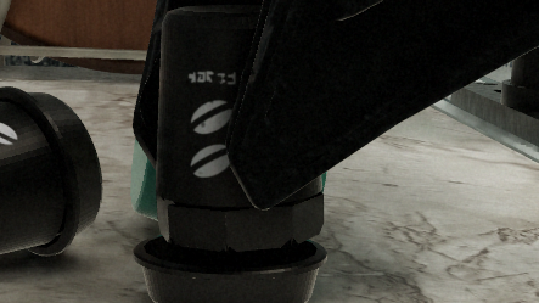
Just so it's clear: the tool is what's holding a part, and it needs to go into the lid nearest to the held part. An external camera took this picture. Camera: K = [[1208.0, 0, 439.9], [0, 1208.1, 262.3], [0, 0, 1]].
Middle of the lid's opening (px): (231, 247)
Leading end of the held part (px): (240, 230)
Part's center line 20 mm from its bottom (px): (237, 125)
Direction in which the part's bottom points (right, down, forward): [-0.01, 0.96, 0.27]
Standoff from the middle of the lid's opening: 3.9 mm
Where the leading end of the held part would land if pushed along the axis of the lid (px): (240, 250)
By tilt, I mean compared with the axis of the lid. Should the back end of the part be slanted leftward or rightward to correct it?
It should be slanted rightward.
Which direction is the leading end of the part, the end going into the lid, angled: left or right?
right
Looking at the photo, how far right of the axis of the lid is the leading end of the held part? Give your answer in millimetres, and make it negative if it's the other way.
1.7
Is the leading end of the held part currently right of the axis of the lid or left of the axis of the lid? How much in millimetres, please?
1.7 mm right
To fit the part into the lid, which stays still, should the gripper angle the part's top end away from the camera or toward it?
Angle the top end 2 degrees away from the camera.
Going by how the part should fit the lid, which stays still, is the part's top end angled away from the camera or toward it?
The top end is angled 2 degrees toward the camera.
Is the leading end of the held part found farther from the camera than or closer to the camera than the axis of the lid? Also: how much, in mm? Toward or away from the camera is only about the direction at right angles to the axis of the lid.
2.3 mm closer
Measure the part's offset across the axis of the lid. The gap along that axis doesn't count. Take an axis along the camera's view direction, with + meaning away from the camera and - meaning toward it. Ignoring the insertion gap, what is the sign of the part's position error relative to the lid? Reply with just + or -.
-
